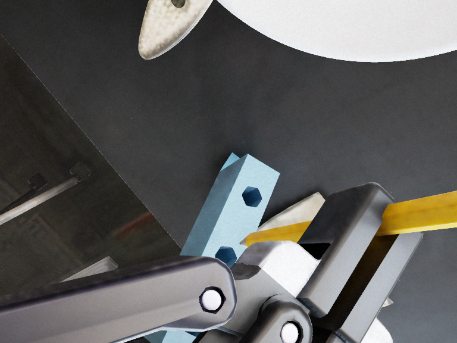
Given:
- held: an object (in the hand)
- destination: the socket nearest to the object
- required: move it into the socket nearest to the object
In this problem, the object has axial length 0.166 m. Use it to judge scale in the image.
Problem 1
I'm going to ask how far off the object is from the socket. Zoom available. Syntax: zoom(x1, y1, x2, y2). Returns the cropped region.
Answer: zoom(190, 190, 290, 290)
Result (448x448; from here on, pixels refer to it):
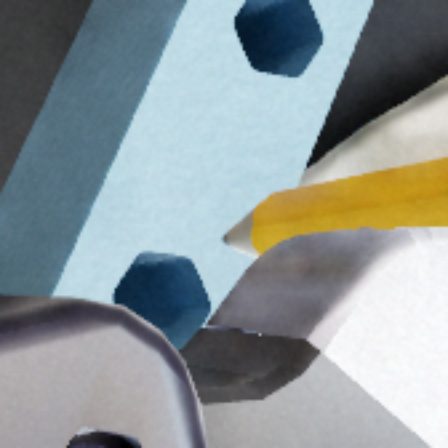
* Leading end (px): (225, 239)
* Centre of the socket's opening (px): (162, 302)
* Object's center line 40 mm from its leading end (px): (420, 209)
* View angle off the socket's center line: 22°
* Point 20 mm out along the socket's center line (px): (231, 295)
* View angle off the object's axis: 25°
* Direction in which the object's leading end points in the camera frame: [-0.39, 0.23, 0.89]
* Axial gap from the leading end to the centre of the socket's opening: 21.5 mm
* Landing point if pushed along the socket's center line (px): (151, 251)
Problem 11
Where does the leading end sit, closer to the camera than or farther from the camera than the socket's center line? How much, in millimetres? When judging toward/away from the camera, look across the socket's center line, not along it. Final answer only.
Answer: Closer, 0.5 mm
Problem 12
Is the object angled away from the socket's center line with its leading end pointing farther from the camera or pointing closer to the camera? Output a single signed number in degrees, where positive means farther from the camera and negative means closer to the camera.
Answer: -1
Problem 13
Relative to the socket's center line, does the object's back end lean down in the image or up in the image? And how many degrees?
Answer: 0°
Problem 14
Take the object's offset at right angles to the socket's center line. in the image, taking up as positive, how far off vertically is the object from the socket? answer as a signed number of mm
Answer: +5.8 mm
